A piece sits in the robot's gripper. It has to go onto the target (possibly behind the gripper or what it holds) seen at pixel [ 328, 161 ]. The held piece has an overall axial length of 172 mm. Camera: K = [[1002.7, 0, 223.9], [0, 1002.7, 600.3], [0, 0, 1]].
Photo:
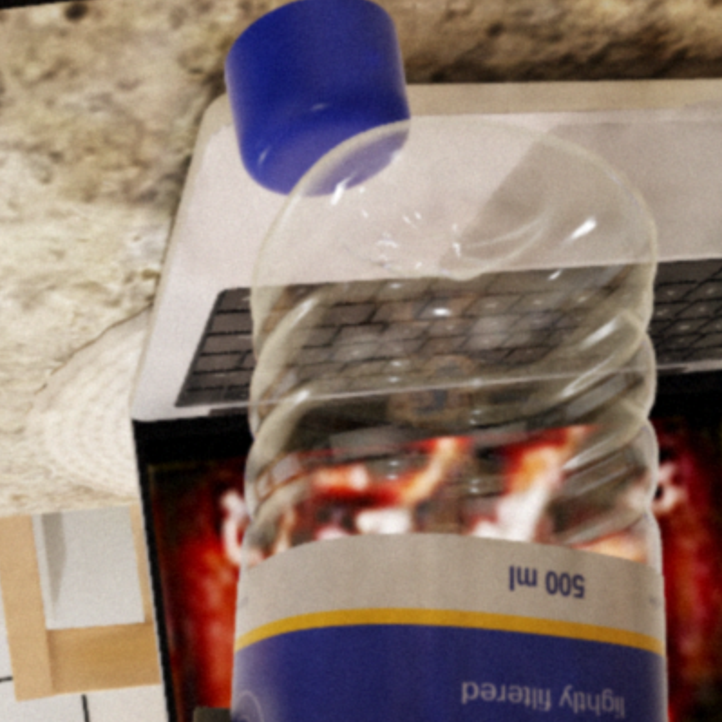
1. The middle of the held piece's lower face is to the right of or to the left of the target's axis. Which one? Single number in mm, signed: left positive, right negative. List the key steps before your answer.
Leading end at [442, 212], target at [328, 161]
Gap along the axis ≈ 14.3 mm
Pushed straight on, it lands at [427, 136]
Its miss has a component of 102.6 px right
Scale that way ≈ 5.88 px/mm
Offset = 102.6 / 5.88 = 17.4 mm
So: -17.4
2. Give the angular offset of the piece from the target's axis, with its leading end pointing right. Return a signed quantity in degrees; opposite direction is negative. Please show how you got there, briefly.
Leading end at [442, 212]
50 mm back along its center line: [438, 491]
If it were straight, that would be at [496, 494]
The difference has a component of 57.5 px left
At about 6.3 px/mm, that's 57.5 / 6.3 = 9.1 mm
Its tail end leans asin(9.1 / 50) = 10° that way, so its leading end points right
So: 10
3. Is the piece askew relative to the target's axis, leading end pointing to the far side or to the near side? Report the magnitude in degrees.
7° to the far side
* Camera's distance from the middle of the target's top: 19.4 cm
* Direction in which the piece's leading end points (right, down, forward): [0.06, -0.98, 0.20]
